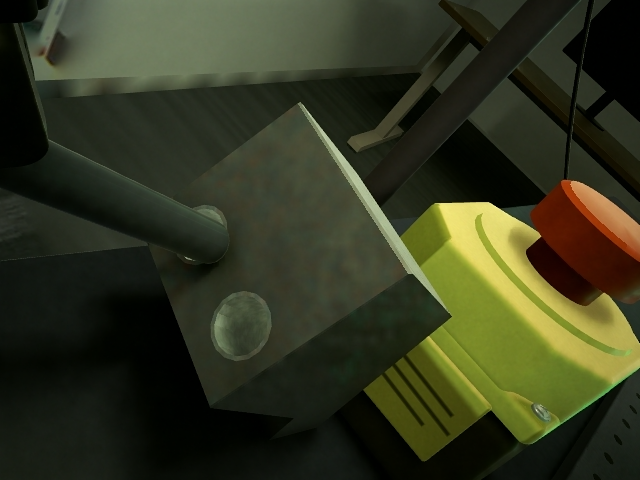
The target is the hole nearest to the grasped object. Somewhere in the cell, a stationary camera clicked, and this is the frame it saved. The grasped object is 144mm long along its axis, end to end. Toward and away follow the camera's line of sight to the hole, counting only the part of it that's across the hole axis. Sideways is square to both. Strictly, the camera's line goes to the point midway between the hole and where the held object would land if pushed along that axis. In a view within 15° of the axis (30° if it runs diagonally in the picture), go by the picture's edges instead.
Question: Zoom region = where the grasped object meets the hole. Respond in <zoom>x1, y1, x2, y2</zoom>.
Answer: <zoom>90, 160, 290, 360</zoom>
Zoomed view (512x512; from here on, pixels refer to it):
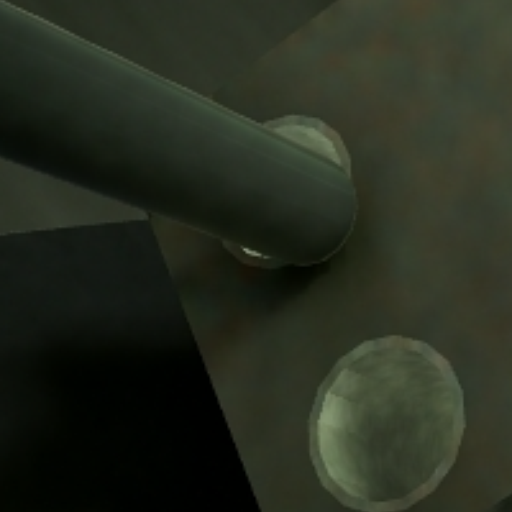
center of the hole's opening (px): [281, 190]
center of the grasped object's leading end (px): [320, 215]
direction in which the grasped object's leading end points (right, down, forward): [0.47, 0.27, 0.84]
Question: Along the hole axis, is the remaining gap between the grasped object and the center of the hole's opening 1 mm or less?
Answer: yes
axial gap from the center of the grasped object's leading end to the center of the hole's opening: 0.7 mm
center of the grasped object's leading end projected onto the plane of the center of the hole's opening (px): [324, 218]
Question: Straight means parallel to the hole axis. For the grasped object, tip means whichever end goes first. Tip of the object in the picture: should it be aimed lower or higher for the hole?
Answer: lower
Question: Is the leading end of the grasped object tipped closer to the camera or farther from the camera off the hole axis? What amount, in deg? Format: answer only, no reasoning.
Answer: 3° closer
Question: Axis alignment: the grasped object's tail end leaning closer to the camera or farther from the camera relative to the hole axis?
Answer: farther
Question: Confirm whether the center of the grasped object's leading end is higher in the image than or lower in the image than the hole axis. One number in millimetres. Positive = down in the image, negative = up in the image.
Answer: 0.2
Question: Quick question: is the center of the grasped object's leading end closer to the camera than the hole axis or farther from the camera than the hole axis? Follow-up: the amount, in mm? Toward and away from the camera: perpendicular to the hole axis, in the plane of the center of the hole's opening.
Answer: 6.5 mm closer
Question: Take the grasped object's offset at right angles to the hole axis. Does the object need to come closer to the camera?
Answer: No.
